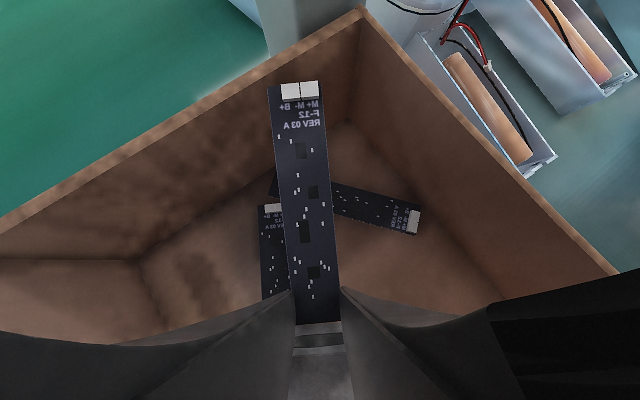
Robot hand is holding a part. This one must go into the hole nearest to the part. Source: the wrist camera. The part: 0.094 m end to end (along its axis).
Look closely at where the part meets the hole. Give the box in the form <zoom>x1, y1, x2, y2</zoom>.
<zoom>200, 100, 500, 400</zoom>
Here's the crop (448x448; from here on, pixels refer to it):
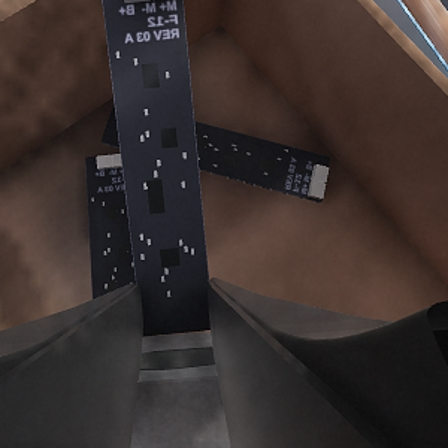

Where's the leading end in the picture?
(178, 332)

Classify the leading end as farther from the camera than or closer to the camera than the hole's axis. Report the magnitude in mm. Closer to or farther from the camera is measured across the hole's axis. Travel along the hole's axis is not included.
8.7 mm farther

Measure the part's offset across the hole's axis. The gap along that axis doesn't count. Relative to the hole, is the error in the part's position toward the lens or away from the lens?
Away from the lens

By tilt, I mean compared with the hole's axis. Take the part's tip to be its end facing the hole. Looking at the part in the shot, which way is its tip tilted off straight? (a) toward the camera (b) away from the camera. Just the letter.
b

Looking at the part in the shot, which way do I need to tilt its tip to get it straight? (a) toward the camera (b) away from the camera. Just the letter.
a

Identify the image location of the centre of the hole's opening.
(181, 358)

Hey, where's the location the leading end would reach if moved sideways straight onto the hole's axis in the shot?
(180, 352)

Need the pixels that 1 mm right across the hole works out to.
4.0

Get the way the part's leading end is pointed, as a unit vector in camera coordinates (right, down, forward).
[0.10, 0.99, 0.13]

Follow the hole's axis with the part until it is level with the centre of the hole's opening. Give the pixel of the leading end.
(178, 338)

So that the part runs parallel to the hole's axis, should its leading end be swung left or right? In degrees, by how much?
1° left

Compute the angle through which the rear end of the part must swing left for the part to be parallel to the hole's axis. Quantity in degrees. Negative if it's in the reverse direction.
-1

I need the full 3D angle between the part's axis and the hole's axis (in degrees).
3
